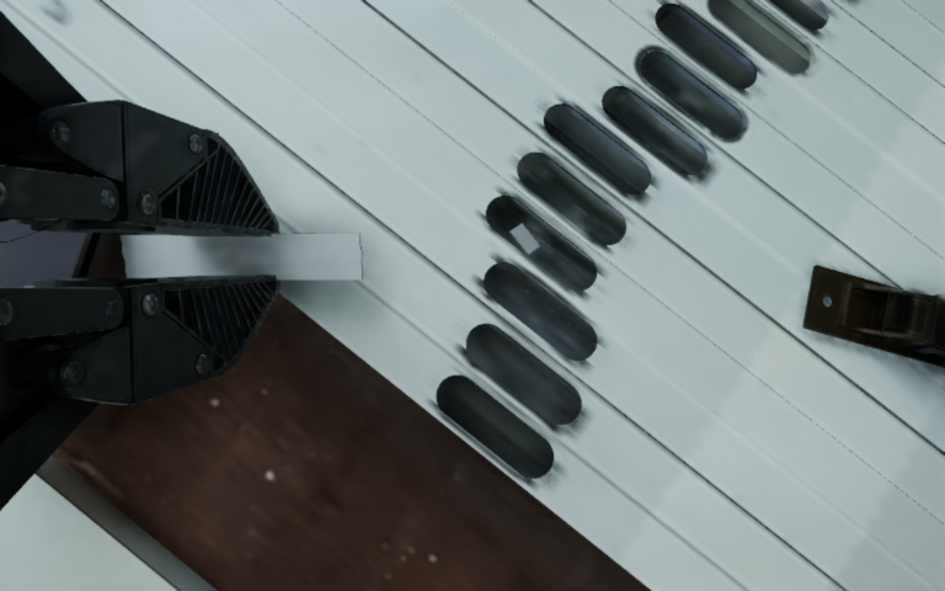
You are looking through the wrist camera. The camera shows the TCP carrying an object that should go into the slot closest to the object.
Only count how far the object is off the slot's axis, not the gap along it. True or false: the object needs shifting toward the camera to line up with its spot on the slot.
True
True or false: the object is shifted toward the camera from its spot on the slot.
False
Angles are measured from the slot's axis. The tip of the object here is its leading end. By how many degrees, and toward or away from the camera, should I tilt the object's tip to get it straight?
10.2 degrees, toward the camera.
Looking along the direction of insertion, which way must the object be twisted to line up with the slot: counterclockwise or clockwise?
clockwise
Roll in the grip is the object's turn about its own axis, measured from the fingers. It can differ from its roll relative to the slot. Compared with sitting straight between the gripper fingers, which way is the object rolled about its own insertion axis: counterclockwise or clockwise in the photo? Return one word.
counterclockwise
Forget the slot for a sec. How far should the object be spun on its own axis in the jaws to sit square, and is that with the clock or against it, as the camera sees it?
11.2 degrees with the clock
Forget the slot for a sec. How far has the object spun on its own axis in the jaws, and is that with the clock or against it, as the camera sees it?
11.2 degrees against the clock
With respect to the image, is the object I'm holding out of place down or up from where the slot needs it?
up
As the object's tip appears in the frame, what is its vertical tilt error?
Tip tilted down
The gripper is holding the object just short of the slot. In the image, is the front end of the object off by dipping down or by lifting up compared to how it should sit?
down
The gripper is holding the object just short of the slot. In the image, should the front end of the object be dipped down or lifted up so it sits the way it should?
up
